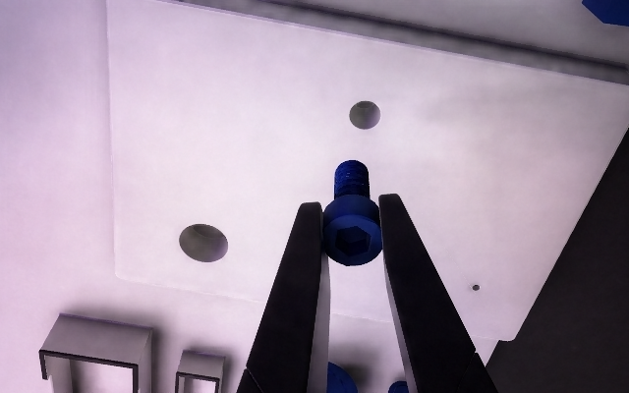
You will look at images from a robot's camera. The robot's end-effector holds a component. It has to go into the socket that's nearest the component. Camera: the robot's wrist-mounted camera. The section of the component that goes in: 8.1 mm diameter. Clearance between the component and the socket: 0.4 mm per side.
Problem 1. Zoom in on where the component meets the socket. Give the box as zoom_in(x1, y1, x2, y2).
zoom_in(220, 50, 490, 320)
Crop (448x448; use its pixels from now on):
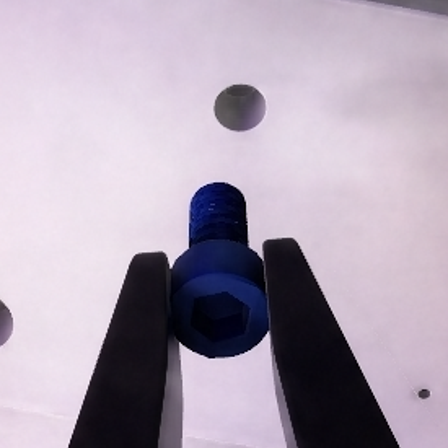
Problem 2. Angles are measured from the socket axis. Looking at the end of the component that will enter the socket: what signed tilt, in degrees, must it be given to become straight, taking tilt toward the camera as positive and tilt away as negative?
4°
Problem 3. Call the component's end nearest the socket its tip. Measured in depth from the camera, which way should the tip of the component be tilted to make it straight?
Toward the camera
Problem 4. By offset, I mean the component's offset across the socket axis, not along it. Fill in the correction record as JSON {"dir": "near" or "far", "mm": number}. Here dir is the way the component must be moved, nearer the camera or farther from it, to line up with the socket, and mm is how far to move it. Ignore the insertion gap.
{"dir": "far", "mm": 2.5}
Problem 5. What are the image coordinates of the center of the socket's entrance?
[240, 108]
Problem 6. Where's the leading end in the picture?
[217, 205]
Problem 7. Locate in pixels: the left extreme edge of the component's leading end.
[189, 205]
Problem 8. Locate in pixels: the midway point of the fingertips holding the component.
[206, 261]
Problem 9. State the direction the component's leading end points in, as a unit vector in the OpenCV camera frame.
[0.05, -0.51, 0.86]
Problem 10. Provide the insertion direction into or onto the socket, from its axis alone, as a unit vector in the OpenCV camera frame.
[0.05, -0.57, 0.82]
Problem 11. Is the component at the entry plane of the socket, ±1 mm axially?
no
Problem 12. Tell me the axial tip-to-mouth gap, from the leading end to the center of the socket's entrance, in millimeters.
35.7 mm
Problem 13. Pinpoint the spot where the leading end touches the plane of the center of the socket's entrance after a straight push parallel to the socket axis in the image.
[218, 96]
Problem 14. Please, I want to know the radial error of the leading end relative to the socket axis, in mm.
4.6 mm
